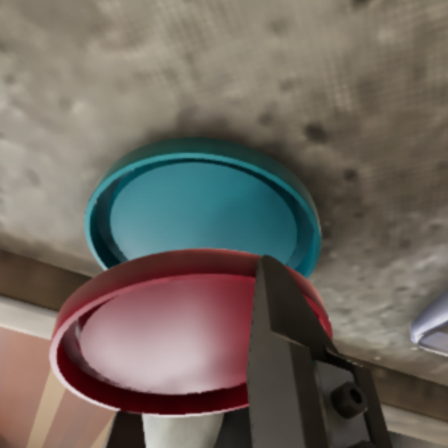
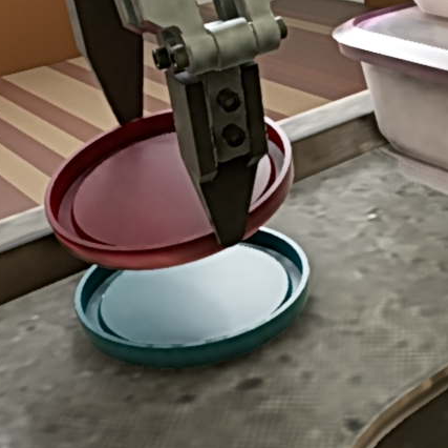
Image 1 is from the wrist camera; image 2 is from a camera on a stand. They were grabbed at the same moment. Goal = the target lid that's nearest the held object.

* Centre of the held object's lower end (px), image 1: [191, 335]
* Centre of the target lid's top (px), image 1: [201, 249]
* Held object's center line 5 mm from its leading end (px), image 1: [193, 349]
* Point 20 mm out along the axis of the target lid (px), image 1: [194, 296]
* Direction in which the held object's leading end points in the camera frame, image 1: [-0.09, -0.78, 0.62]
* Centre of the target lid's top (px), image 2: [193, 276]
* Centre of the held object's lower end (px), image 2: [174, 191]
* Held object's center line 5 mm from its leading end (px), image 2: [171, 178]
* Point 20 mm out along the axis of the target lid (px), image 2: [185, 226]
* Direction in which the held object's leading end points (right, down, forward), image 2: [0.14, 0.81, 0.57]
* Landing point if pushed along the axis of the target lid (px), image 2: [188, 277]
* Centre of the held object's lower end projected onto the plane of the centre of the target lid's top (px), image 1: [203, 252]

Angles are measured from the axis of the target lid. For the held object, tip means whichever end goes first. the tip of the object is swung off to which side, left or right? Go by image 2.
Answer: right

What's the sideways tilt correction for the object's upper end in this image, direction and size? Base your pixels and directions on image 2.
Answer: Right, 6°

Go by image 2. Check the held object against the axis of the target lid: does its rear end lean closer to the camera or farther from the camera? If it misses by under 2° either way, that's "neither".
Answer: Closer

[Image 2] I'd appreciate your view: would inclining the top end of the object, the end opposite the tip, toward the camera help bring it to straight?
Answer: No

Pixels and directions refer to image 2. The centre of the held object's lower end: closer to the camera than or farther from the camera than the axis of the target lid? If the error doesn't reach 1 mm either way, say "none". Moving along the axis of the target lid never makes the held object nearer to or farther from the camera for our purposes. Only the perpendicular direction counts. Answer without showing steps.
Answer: none

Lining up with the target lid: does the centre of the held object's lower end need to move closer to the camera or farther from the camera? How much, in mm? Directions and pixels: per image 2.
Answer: Closer, 0.4 mm
